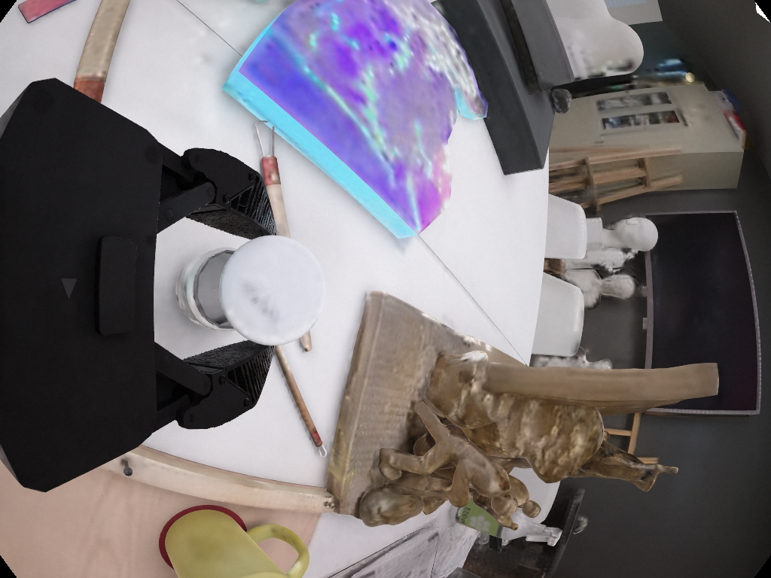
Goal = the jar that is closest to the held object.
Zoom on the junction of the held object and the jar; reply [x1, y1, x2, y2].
[150, 190, 330, 370]
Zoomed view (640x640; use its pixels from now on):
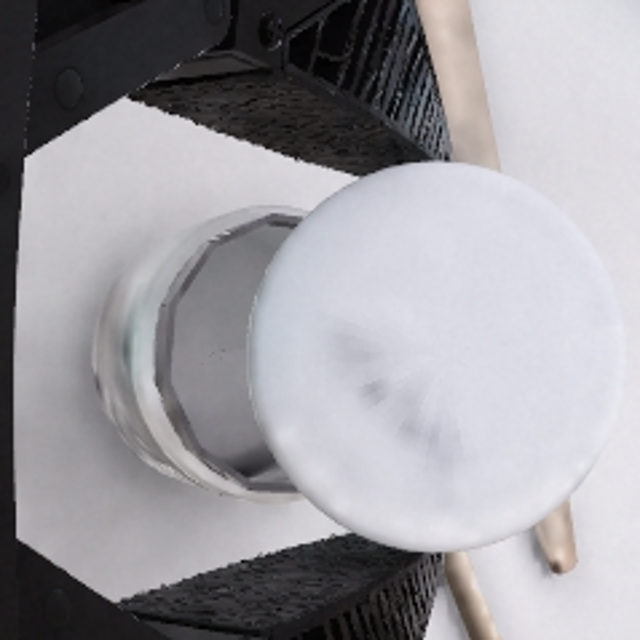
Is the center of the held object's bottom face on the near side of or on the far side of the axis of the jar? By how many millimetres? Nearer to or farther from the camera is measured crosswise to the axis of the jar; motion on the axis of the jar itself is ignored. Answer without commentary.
6.5 mm to the far side
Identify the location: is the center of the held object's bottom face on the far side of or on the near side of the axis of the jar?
Far side
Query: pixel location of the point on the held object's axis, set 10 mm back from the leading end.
(444, 357)
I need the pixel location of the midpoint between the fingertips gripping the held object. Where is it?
(433, 356)
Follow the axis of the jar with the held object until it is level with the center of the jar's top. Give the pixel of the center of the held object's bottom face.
(325, 357)
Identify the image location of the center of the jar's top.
(294, 354)
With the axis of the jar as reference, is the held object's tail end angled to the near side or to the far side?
Near side
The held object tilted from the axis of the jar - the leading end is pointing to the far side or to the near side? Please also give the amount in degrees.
18° to the far side
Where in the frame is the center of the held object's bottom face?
(432, 356)
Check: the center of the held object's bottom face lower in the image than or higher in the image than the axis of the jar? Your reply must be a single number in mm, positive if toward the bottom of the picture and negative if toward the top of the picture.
0.5
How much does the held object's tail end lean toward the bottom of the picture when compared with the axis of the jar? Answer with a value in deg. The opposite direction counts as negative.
0
